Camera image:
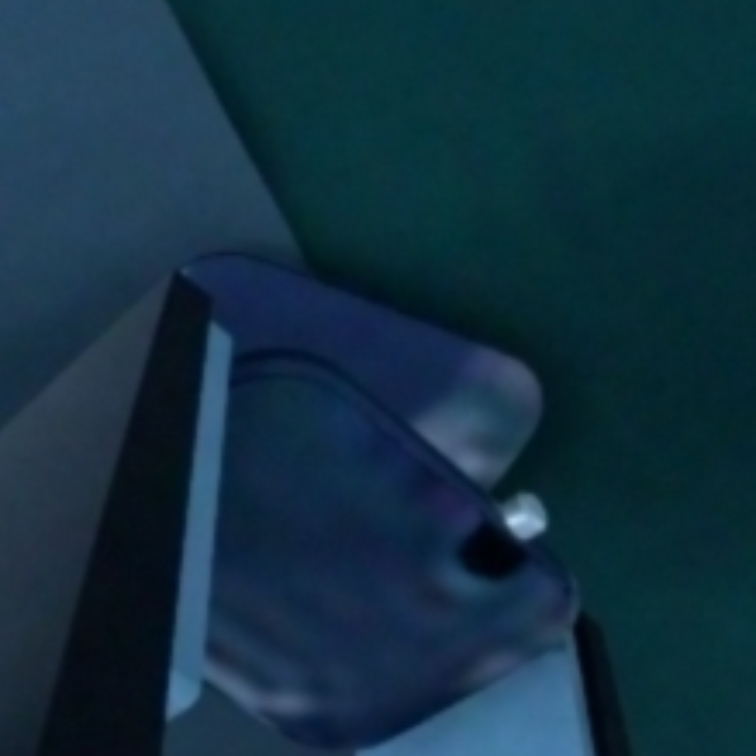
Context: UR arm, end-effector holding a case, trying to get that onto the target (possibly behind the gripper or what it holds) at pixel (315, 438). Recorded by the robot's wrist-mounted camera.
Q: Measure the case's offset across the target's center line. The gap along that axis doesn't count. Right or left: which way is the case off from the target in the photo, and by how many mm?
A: Right, 0.9 mm

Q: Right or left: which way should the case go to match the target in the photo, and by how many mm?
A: Left, 0.9 mm

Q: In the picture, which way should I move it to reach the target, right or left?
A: left

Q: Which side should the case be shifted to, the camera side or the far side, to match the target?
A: The far side, 9.7 mm.

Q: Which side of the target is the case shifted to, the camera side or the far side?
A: The camera side, 9.7 mm.
